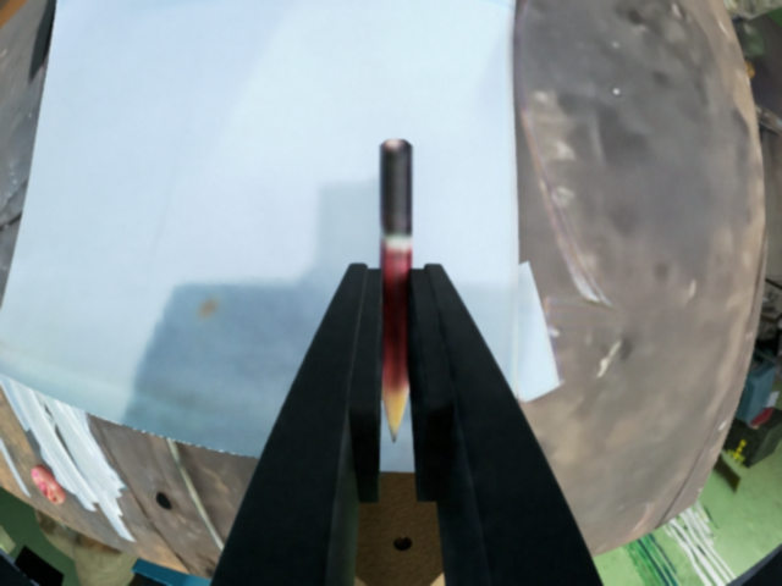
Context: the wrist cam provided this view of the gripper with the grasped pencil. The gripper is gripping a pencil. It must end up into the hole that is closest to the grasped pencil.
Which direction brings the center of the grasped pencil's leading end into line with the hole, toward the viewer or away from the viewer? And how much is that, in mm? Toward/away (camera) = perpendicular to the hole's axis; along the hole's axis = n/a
Away, 5.2 mm
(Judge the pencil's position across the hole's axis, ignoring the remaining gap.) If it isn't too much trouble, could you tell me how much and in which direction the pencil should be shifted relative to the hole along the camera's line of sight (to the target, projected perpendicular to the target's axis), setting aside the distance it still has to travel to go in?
5.2 mm away from the camera
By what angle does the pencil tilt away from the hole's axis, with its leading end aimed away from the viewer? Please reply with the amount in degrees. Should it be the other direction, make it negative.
0
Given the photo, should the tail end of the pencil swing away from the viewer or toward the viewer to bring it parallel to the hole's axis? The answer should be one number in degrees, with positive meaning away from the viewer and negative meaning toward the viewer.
0
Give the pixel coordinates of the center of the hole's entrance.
(402,543)
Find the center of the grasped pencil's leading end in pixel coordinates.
(394,442)
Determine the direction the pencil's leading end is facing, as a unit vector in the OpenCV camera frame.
[-0.01, 0.98, 0.21]
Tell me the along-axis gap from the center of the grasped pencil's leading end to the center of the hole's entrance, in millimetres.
53.8 mm
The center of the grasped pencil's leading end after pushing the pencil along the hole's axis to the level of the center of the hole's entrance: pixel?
(404,554)
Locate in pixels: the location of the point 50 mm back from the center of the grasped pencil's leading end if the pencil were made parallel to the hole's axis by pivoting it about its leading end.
(377,247)
